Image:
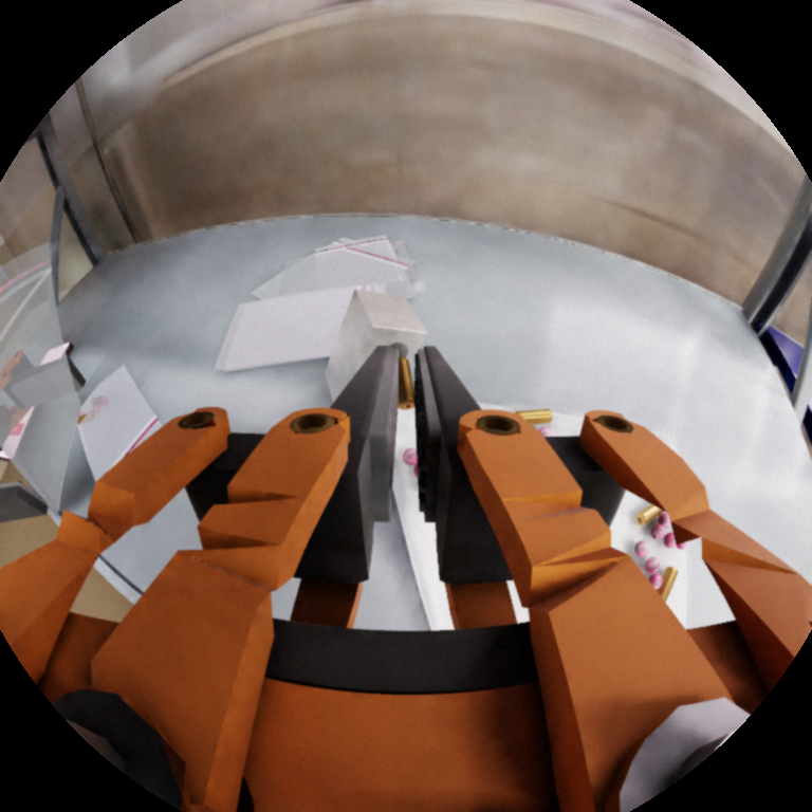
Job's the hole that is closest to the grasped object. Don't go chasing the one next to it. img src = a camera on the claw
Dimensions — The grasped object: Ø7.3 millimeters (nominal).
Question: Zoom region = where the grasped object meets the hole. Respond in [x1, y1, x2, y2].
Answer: [340, 300, 480, 440]
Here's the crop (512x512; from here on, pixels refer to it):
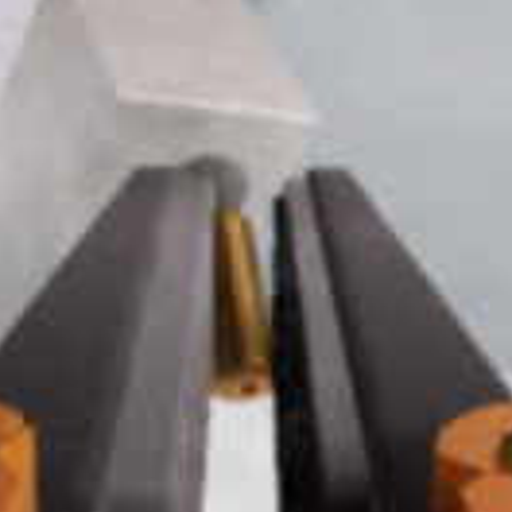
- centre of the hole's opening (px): x=195, y=198
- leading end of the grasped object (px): x=216, y=225
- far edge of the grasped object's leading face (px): x=225, y=242
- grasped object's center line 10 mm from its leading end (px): x=230, y=306
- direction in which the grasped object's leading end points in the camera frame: [-0.15, -0.89, 0.43]
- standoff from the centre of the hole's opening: 9.5 mm
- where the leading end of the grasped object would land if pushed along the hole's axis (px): x=186, y=166
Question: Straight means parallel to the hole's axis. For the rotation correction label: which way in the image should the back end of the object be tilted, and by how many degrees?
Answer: Right, 14°
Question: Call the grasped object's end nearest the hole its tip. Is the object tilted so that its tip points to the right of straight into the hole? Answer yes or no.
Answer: yes
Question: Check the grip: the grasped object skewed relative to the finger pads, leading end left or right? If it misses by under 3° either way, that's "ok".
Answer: left
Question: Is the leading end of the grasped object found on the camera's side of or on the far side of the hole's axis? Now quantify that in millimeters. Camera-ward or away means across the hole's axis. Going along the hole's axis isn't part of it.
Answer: 5.5 mm to the camera's side
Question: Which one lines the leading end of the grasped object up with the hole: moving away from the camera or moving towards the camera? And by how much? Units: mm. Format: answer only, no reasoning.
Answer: 5.5 mm away
